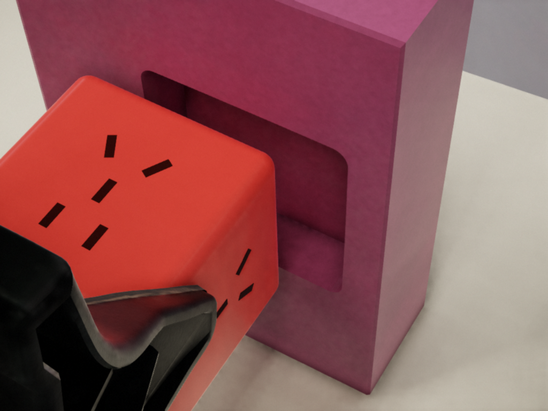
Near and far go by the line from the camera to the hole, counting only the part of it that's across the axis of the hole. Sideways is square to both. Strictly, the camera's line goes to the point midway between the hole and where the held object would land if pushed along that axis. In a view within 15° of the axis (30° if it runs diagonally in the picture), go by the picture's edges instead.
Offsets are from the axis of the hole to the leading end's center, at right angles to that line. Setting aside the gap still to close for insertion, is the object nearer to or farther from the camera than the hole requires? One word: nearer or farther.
farther
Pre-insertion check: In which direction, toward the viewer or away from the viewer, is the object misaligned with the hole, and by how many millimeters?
Away from the viewer, 8.9 mm
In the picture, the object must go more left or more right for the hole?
More right
